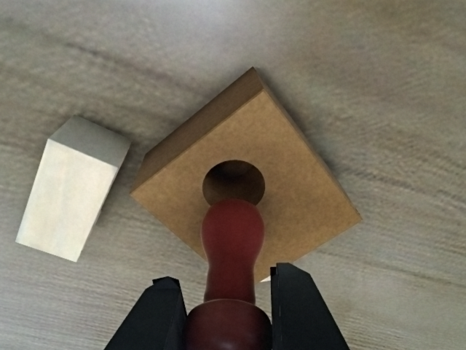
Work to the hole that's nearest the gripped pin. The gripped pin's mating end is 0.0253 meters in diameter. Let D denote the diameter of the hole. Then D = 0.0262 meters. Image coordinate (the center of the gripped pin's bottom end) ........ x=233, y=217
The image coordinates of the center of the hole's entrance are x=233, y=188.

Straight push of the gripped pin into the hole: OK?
Not yet. Swing the gripped pin's tail end 6° right and 12° to the near side, pivoting on its leading end. Shift the gripped pin 1.2 mm right and 9.1 mm to the near side. Then push it straight in.
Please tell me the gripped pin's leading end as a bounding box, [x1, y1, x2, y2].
[205, 197, 262, 235]
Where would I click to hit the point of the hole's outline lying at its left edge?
x=202, y=191
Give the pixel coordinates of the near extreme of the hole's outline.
x=231, y=160
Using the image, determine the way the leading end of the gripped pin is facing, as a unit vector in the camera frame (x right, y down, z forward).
[0.04, -0.67, 0.75]
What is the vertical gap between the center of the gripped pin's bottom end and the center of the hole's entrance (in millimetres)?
8.1 mm
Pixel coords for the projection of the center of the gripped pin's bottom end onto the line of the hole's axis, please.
x=234, y=198
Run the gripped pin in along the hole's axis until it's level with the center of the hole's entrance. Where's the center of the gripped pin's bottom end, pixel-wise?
x=232, y=206
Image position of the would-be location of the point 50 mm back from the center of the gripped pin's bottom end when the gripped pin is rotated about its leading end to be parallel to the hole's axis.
x=242, y=324
